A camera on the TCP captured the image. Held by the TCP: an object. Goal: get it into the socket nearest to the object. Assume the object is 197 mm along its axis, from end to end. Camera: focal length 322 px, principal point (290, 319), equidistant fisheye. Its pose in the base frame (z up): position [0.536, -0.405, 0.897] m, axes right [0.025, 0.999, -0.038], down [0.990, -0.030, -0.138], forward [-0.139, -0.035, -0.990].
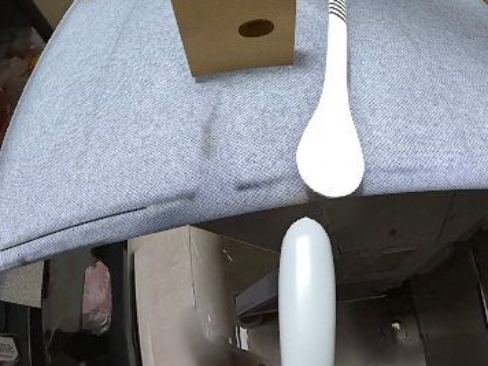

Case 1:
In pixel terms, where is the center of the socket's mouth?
(256, 28)
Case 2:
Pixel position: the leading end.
(305, 217)
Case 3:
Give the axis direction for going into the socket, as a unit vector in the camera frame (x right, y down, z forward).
[-0.13, -0.98, 0.14]
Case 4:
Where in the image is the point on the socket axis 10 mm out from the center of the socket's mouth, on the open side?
(257, 38)
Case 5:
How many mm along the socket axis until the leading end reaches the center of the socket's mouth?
105.7 mm
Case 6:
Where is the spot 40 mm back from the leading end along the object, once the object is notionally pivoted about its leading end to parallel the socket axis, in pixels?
(325, 346)
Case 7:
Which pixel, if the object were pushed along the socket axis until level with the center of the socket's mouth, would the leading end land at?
(272, 35)
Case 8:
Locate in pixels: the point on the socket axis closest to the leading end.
(281, 212)
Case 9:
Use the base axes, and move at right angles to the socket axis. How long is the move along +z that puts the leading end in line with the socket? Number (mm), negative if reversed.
5.9
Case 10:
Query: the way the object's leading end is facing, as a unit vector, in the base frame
[-0.98, 0.02, 0.19]
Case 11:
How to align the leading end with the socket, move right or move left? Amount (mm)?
left, 6.9 mm
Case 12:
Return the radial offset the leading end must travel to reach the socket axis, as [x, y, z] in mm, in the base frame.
[0.7, -7.1, 5.9]
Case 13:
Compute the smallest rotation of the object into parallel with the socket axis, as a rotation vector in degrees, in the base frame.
[1, -11, 7]
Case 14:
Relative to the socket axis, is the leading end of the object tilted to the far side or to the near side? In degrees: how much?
near side, 11°
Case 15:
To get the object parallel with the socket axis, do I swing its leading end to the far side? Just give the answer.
yes
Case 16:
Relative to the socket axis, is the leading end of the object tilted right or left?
right
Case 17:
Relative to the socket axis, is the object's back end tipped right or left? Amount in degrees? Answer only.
left, 7°
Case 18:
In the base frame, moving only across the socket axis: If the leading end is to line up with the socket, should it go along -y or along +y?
-y
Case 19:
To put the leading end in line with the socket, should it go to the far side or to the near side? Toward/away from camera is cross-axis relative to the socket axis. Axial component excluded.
near side
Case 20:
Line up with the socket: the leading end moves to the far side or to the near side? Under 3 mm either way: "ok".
near side
